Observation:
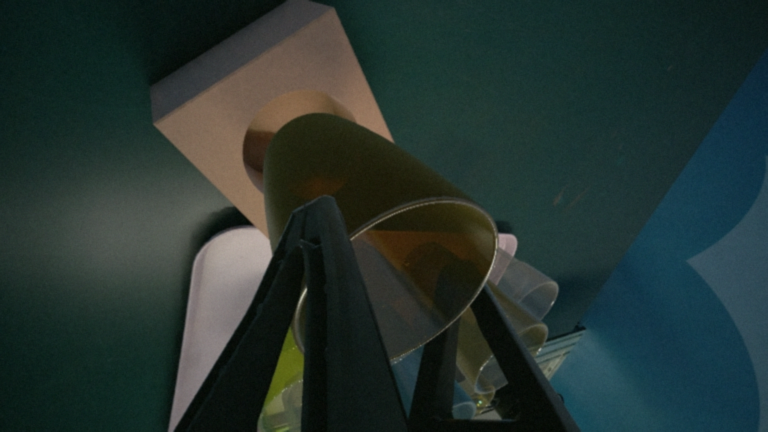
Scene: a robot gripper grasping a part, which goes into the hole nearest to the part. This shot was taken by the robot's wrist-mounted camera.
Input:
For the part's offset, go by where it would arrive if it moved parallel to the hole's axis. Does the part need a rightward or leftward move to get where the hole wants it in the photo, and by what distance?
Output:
Rightward, 1.0 mm
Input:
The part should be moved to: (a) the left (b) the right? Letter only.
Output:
b
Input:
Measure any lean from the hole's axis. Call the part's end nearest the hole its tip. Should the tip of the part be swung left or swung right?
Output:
It should be swung left.
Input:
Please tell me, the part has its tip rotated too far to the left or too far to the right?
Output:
Too far to the right.
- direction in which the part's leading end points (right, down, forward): [-0.44, -0.56, 0.70]
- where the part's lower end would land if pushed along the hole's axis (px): (303, 146)
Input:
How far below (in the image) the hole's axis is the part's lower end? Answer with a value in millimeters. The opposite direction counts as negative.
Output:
-3.1
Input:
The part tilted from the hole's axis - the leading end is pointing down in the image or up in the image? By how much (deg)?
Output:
3° up
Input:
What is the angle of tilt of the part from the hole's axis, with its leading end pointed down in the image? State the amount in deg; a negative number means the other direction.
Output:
-3
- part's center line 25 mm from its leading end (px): (331, 184)
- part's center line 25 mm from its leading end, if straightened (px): (333, 181)
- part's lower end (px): (314, 160)
